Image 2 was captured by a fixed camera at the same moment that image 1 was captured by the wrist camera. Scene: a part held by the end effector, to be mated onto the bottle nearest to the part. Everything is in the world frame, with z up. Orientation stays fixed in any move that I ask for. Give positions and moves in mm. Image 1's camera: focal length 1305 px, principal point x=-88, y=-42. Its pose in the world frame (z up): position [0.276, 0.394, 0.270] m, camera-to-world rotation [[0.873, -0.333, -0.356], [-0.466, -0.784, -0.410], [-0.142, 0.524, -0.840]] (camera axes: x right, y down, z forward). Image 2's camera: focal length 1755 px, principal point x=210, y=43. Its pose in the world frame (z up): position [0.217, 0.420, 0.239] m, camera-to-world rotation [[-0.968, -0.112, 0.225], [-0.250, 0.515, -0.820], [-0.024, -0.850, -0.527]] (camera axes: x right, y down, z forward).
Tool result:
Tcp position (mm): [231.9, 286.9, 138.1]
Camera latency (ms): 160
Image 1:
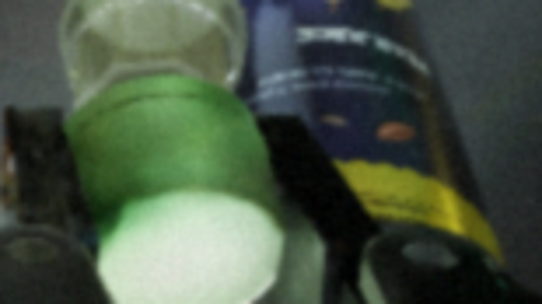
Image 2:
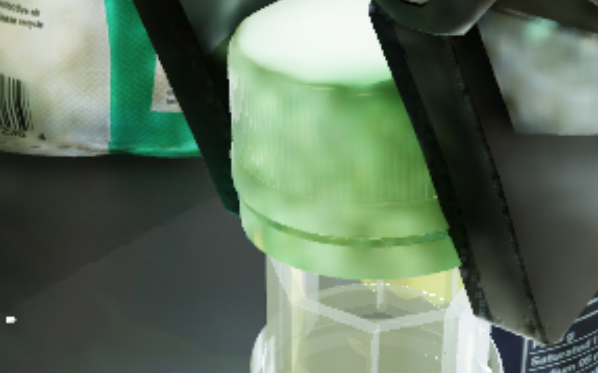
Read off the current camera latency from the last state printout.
160 ms
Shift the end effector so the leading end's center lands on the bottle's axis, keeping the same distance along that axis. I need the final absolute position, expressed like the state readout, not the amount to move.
[231.7, 287.0, 138.1]
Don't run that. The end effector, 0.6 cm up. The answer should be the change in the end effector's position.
[0.0, 0.0, 6.0]
